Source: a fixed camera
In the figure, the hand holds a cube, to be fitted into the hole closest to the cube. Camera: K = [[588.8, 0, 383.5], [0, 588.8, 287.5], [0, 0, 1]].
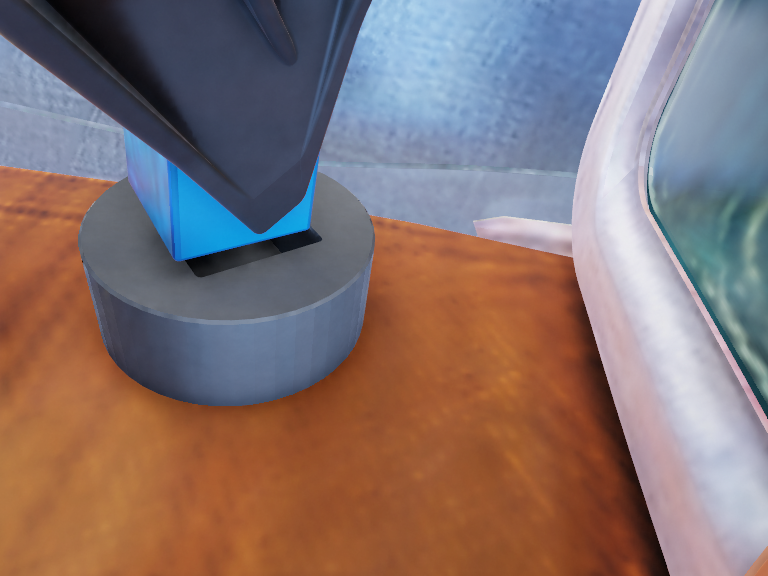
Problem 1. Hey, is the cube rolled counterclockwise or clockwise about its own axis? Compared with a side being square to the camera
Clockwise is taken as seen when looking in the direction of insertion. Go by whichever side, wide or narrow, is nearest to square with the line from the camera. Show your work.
Across its leading end, its midline runs from [148, 219] to [281, 192]
Square to the camera, that would run from [145, 202] to [288, 207]
So it's rolled about 22° counterclockwise
Answer: Counterclockwise

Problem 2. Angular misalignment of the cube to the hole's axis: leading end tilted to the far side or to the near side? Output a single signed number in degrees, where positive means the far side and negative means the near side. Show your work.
Leading end at [219, 205]
10 mm back along its center line: [219, 166]
If it were straight, that would be at [216, 164]
The difference has a component of 1.6 px to the near side
At about 2.51 px/mm, that's 1.6 / 2.51 = 0.6 mm
Its tail end leans asin(0.6 / 10) = 3° that way, so its leading end points to the far side
Answer: 3

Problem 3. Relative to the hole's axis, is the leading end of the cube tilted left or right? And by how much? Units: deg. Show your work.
Leading end at [219, 205]
10 mm back along its center line: [219, 166]
If it were straight, that would be at [216, 164]
The difference has a component of 2.5 px right
At about 5.09 px/mm, that's 2.5 / 5.09 = 0.5 mm
Its tail end leans asin(0.5 / 10) = 3° that way, so its leading end points left
Answer: 3° left

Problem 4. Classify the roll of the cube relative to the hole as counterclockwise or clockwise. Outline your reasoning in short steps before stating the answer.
Across its leading end, its midline runs from [148, 219] to [281, 192]
Matched to the hole, that would run from [149, 221] to [280, 191]
So it's rolled about 2° clockwise
Answer: Clockwise

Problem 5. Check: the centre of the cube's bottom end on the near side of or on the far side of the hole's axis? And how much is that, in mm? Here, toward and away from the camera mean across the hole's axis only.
4.5 mm to the near side

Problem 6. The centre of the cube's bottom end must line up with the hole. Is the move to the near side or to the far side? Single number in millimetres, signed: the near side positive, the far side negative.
-4.5

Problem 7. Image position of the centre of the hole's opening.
[234, 222]

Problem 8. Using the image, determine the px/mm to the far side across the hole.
2.5

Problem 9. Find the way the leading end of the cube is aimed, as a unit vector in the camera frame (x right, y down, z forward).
[-0.19, 0.71, 0.68]

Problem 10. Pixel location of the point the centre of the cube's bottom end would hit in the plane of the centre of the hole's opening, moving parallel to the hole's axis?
[220, 234]
